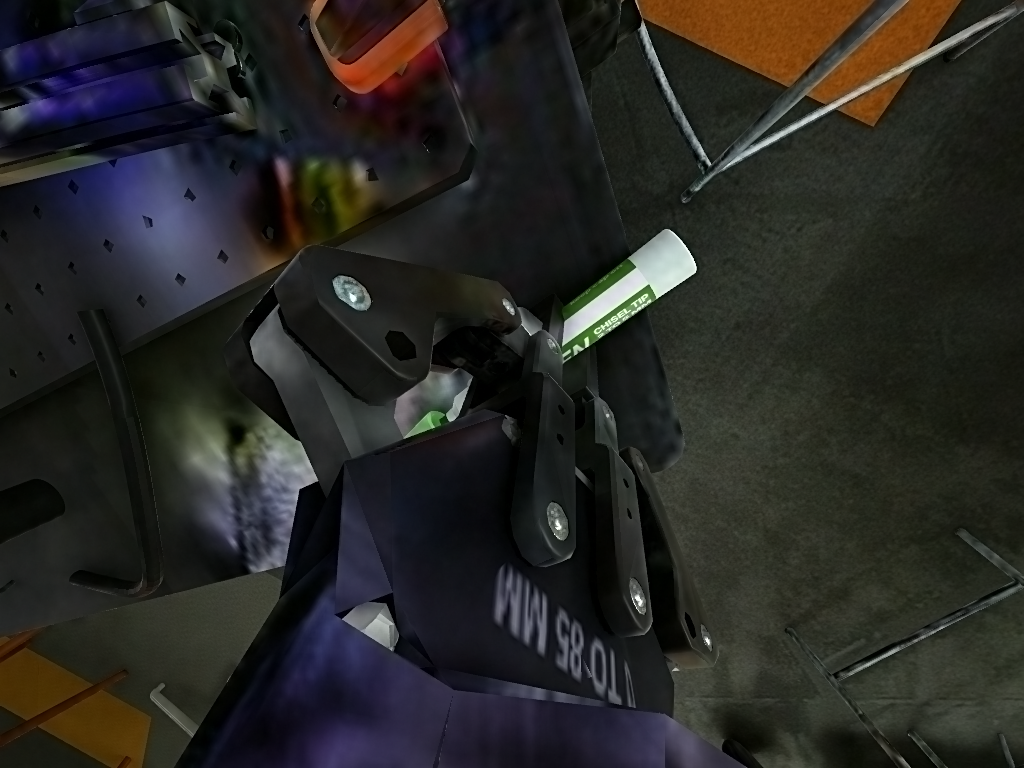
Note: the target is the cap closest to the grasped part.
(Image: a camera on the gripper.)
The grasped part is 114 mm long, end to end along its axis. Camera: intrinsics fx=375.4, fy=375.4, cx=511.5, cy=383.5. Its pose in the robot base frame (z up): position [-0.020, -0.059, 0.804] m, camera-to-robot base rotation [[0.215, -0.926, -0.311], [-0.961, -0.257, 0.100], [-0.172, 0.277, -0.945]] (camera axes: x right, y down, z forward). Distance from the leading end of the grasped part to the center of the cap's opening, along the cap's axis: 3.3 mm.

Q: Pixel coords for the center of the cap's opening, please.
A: (443, 424)

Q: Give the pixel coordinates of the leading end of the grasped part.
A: (442, 423)

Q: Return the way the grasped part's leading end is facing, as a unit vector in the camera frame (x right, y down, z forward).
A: [-0.78, 0.56, 0.29]

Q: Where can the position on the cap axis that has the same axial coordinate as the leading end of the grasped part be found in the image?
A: (447, 420)

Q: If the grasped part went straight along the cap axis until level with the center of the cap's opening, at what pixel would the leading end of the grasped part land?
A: (438, 428)

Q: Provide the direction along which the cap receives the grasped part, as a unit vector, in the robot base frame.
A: [-0.87, 0.50, 0.00]

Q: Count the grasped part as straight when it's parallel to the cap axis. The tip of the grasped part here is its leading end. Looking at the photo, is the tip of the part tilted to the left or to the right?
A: To the left.

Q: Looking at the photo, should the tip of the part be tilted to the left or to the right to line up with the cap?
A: To the right.

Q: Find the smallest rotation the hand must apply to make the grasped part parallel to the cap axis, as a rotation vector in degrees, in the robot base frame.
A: [0, -1, 9]

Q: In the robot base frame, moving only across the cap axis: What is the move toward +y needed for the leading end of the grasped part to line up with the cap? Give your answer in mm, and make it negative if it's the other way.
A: -0.5

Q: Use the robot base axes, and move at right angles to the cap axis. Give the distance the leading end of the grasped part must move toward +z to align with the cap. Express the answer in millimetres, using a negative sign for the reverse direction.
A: -5.0

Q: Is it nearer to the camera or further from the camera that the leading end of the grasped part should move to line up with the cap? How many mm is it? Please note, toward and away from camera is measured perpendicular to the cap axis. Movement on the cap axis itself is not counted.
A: 5.1 mm further

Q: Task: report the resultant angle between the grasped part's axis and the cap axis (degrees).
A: 9
